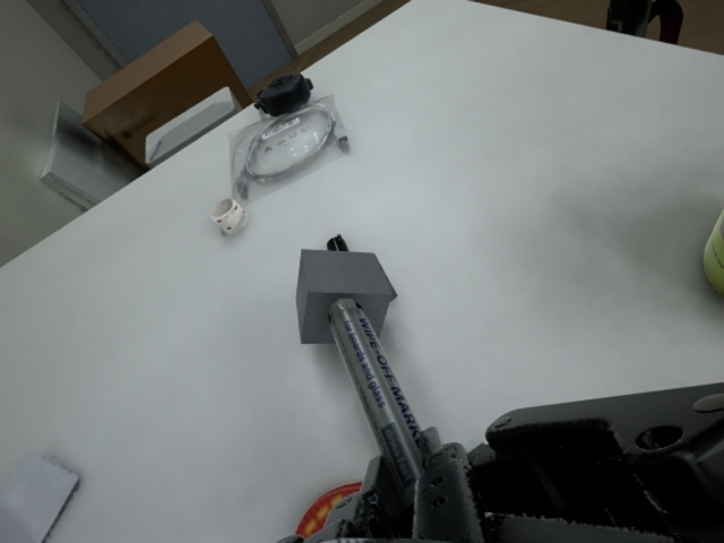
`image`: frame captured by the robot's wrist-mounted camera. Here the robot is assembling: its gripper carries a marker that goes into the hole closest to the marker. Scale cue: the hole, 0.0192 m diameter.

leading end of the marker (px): (338, 299)
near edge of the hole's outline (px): (342, 301)
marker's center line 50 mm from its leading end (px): (375, 383)
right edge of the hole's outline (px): (362, 310)
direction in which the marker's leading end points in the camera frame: [-0.35, -0.67, 0.65]
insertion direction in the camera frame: [-0.21, -0.56, 0.80]
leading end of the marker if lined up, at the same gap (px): (346, 316)
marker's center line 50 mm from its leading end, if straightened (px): (358, 374)
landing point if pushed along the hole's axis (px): (338, 297)
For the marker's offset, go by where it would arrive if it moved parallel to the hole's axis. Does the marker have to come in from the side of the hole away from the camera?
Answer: No
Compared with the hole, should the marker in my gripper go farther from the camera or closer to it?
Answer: It should go farther from the camera.
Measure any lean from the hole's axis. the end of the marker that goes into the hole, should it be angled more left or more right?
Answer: right
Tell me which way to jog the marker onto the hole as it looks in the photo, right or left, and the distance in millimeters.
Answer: Right, 1 millimeter
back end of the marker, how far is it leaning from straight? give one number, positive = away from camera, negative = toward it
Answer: +12°
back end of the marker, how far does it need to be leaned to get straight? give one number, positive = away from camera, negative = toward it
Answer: -12°
